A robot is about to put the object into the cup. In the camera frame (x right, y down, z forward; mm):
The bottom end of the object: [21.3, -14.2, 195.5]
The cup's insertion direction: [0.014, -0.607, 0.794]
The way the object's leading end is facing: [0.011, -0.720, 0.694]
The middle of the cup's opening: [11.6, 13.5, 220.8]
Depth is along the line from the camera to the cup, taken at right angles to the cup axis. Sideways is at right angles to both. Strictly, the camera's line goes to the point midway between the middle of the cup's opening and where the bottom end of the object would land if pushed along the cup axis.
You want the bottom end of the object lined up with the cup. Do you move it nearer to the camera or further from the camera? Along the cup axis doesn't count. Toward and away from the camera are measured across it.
Further
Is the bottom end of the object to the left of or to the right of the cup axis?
Right
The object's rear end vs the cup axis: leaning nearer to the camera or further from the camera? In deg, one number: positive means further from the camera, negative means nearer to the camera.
9
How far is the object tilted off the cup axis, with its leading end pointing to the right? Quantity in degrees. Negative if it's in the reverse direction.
1
